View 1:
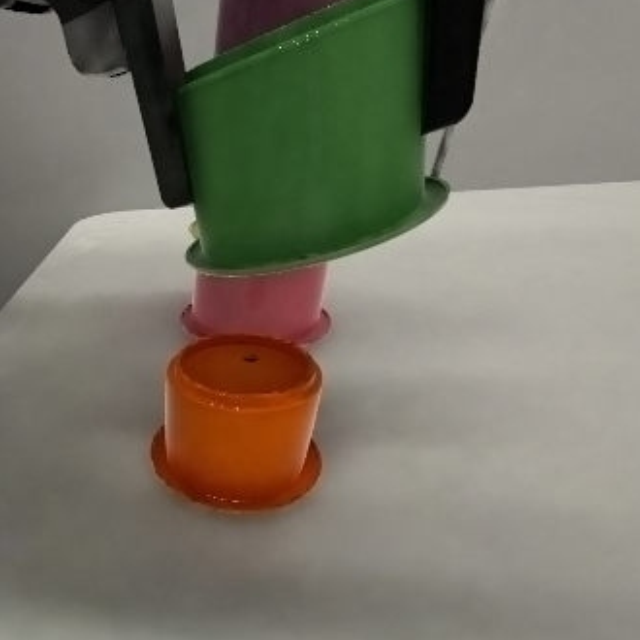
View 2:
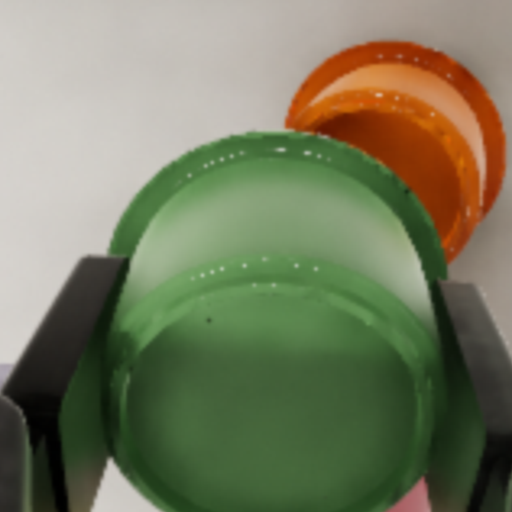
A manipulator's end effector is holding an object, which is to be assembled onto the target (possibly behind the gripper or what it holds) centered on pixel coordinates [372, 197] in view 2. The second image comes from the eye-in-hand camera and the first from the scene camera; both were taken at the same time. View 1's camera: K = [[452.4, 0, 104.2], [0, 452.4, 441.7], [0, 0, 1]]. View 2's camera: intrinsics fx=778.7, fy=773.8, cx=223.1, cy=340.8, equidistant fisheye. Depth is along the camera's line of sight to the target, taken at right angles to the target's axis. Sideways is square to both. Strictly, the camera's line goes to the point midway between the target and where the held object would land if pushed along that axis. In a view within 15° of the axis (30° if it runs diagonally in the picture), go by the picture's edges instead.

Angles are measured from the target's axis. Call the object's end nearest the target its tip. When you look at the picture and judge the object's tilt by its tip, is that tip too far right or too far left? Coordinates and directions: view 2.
The tip is too far left.
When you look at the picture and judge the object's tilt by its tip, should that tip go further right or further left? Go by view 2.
The tip should go further right.
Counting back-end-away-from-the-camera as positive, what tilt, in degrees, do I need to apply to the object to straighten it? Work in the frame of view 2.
7 degrees
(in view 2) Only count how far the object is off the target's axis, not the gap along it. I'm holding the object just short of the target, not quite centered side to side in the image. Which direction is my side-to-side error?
Leftward.
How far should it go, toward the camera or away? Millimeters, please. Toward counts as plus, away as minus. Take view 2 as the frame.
+10.4 mm
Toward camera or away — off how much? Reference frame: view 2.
10.4 mm away from the camera.
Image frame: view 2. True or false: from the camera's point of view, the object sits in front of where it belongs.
False
